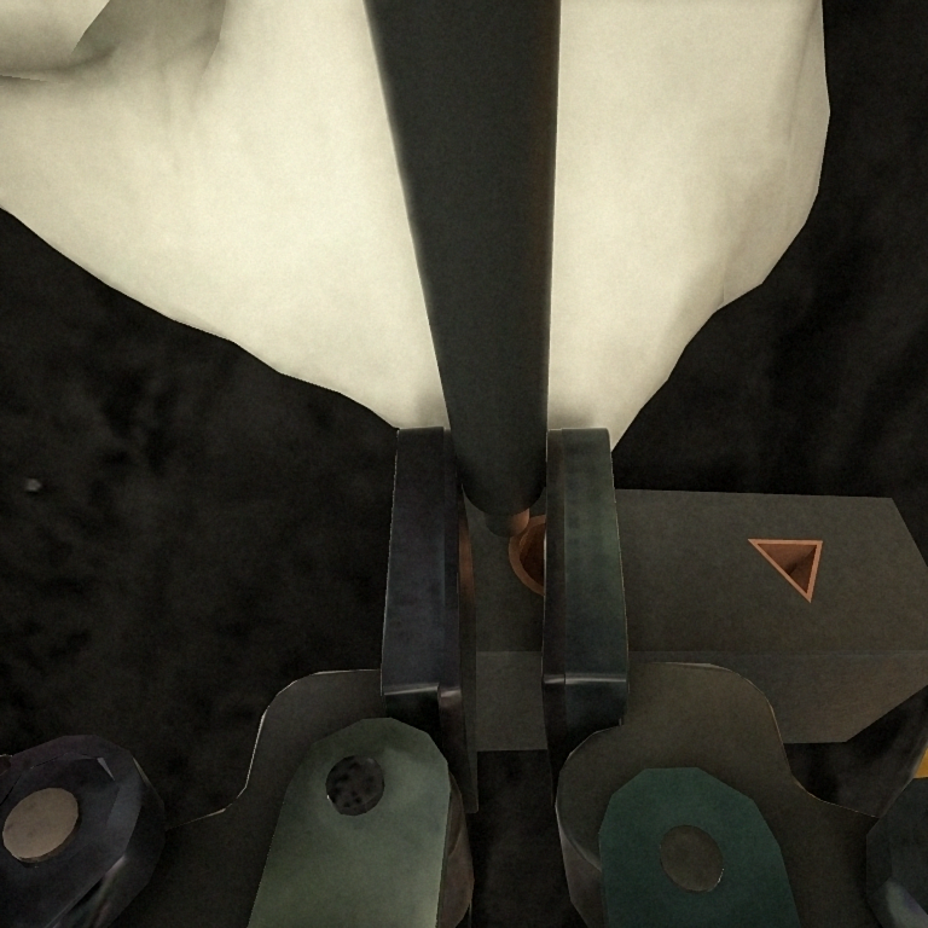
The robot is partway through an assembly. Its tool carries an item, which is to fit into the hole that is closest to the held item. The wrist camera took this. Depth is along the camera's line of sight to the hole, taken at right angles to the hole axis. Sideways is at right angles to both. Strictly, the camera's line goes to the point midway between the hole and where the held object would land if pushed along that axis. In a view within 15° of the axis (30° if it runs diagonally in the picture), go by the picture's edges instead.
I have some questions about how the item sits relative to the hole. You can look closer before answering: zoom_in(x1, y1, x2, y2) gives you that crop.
zoom_in(320, 260, 680, 620)
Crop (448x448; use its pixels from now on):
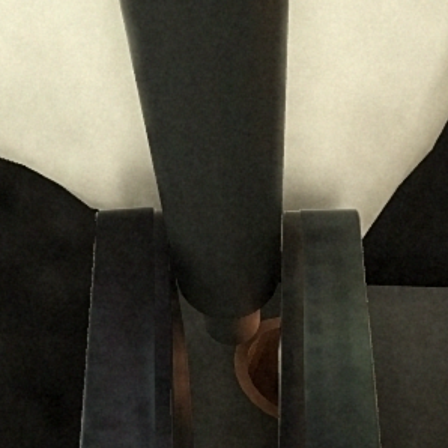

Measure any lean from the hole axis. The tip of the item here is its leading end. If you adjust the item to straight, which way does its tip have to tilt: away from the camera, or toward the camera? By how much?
Toward the camera, 18 degrees

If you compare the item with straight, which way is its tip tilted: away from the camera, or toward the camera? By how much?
Away from the camera, 18 degrees

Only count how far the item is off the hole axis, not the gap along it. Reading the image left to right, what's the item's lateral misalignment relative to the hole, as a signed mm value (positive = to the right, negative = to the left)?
-8.5 mm

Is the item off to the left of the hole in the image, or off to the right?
It's off to the left.

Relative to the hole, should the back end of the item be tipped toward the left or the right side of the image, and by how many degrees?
Toward the right side, 7 degrees

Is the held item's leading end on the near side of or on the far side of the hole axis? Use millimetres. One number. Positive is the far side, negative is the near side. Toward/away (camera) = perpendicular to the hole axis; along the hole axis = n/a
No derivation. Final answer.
0.0
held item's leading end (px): (231, 319)
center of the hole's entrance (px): (296, 368)
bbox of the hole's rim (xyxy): [246, 326, 346, 413]
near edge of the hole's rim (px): (282, 408)
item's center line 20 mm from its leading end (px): (225, 239)
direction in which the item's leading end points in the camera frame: [0.08, 0.42, 0.90]
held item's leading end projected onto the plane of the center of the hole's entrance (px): (224, 340)
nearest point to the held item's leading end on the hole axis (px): (305, 348)
